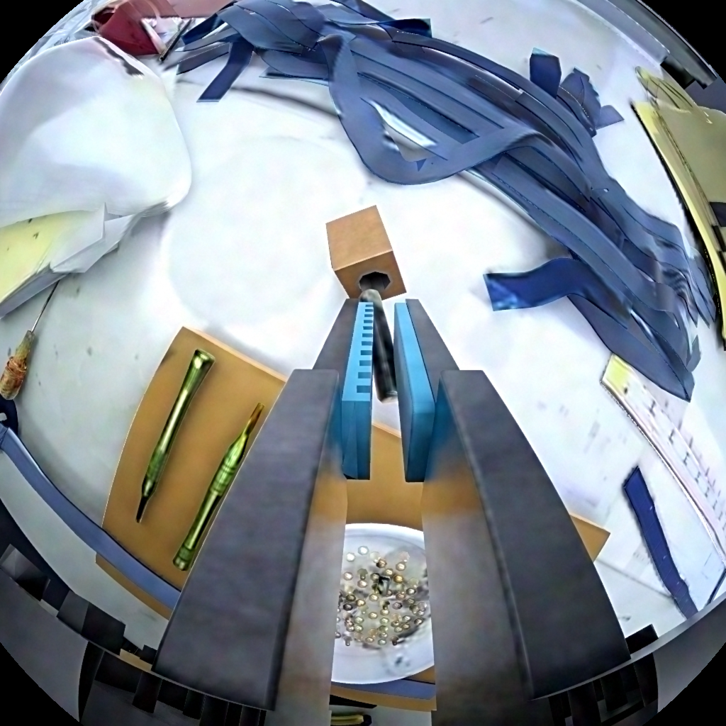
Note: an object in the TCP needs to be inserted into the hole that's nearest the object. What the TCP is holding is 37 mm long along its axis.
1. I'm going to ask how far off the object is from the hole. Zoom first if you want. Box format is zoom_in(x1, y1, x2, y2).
zoom_in(290, 250, 450, 410)
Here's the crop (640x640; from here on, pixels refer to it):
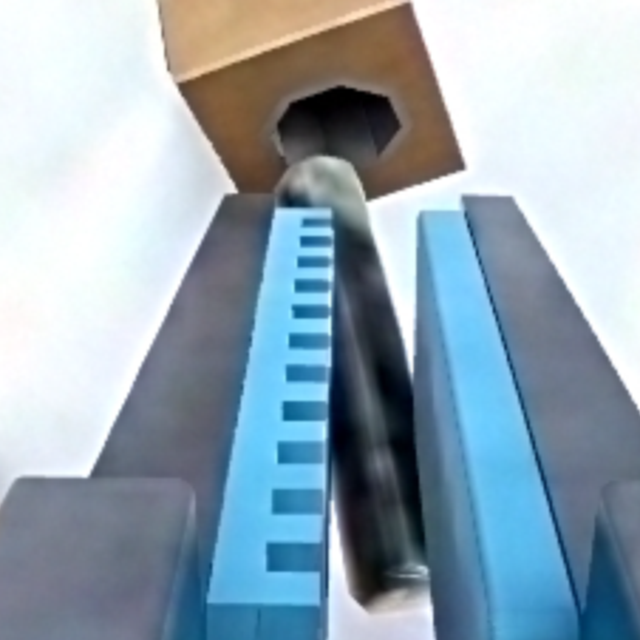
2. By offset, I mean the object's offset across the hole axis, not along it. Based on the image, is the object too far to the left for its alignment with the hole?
Yes
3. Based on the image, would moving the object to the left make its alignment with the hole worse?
Yes
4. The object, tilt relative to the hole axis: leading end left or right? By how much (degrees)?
1° right
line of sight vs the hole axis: 48°
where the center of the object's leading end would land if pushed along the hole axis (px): (309, 153)
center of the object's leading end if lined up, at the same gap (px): (342, 154)
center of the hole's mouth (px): (336, 130)
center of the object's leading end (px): (315, 177)
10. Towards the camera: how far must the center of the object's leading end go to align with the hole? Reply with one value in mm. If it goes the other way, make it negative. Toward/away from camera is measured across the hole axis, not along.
2
